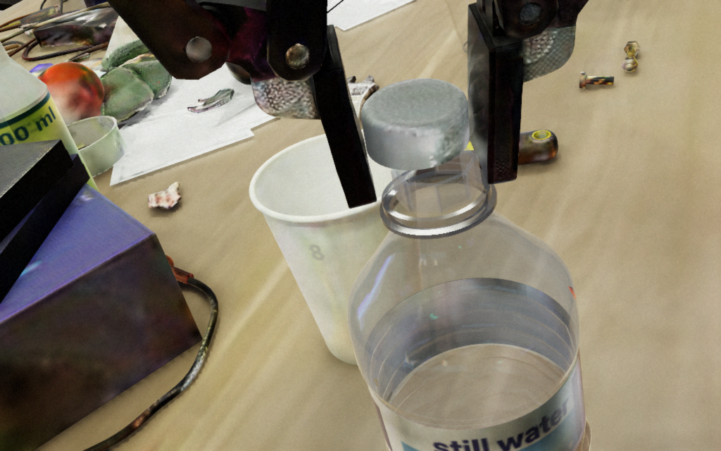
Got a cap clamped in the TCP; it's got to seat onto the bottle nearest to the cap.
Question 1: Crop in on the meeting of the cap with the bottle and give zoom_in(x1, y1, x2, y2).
zoom_in(370, 50, 550, 230)
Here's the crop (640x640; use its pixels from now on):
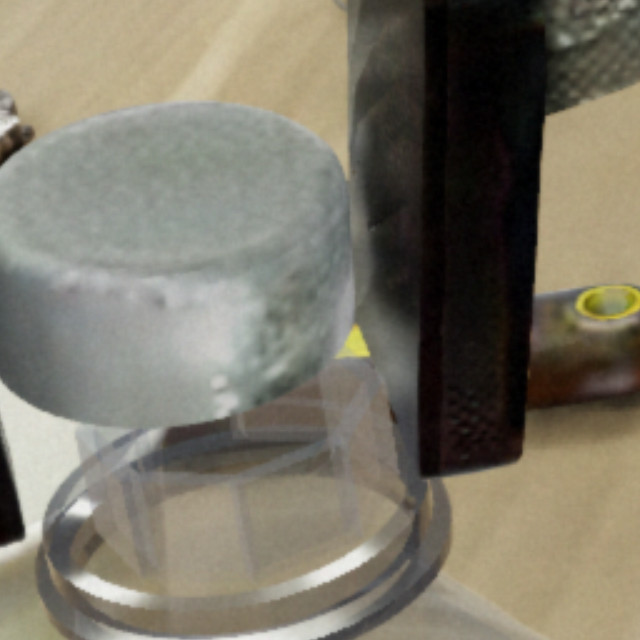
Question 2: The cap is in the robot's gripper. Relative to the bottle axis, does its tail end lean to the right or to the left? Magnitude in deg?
right, 2°
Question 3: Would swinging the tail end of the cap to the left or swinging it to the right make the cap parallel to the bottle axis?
left
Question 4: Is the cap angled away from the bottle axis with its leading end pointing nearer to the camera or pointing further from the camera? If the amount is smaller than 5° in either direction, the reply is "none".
none
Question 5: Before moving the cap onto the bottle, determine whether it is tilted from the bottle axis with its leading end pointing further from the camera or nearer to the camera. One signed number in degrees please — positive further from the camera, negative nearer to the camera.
4
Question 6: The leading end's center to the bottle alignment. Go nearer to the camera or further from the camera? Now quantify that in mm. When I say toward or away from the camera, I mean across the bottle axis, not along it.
nearer, 6 mm
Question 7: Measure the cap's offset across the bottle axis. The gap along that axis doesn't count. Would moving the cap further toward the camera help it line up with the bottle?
Yes
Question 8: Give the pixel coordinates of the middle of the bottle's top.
[227, 405]
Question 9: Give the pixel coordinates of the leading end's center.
[170, 323]
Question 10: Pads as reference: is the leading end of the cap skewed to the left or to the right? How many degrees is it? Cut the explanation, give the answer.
right, 1°
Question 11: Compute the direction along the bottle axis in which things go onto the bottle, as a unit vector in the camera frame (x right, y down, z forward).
[0.21, 0.81, 0.54]
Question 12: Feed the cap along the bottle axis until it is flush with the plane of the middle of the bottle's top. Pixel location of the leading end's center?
[180, 372]
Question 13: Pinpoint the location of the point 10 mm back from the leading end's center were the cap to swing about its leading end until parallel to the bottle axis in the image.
[144, 193]
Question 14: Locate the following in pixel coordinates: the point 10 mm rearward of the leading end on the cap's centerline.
[151, 196]
